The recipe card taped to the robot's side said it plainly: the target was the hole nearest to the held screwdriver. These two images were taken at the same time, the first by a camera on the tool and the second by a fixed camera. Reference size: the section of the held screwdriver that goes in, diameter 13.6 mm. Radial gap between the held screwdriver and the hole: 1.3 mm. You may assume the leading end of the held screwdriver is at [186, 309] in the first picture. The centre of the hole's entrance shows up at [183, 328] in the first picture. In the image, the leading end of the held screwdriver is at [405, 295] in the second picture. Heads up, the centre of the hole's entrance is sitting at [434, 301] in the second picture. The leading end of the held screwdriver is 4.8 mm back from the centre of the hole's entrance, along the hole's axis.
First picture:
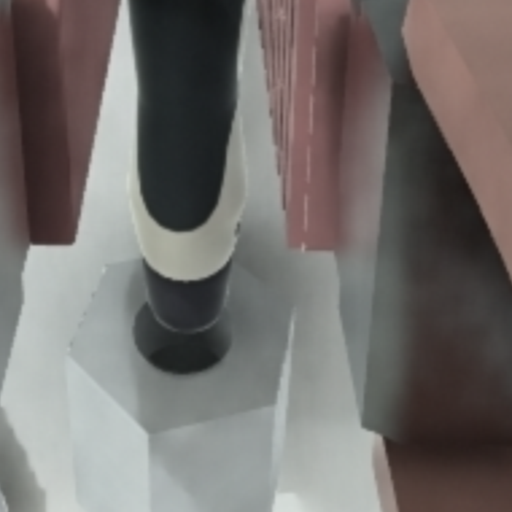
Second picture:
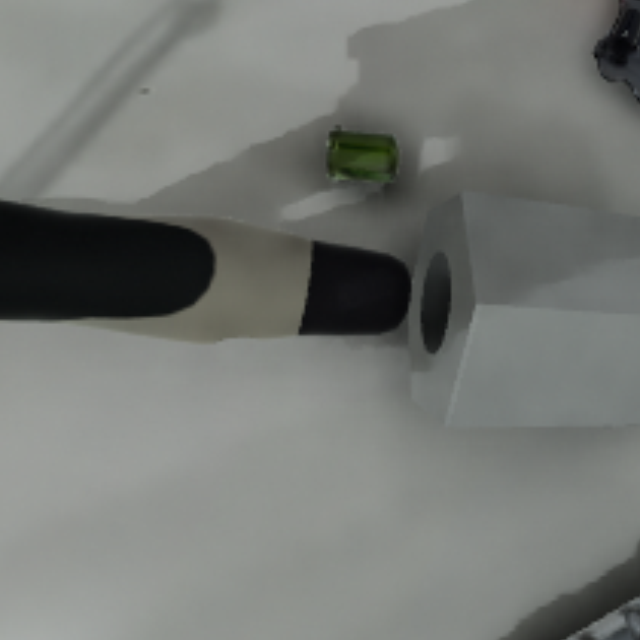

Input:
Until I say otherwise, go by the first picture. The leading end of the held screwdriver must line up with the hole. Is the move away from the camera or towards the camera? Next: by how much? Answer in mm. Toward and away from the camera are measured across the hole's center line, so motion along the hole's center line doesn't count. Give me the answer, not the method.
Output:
0.5 mm away
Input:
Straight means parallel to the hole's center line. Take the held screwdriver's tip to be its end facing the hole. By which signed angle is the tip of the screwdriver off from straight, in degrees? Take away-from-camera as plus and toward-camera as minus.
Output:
+3°
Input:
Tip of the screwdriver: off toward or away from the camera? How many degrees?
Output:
Away, 3°
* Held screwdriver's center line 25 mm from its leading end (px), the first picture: [187, 190]
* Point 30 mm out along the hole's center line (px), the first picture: [184, 179]
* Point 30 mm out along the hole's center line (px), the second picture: [223, 287]
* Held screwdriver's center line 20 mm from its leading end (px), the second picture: [265, 283]
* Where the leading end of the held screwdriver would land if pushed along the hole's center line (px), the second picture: [435, 297]
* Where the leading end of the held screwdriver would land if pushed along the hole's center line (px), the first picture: [186, 331]
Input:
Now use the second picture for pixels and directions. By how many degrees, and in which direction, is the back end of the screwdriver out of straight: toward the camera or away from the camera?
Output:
3°, toward the camera
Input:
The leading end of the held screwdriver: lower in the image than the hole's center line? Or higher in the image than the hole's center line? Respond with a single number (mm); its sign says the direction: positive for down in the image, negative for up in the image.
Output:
-0.6
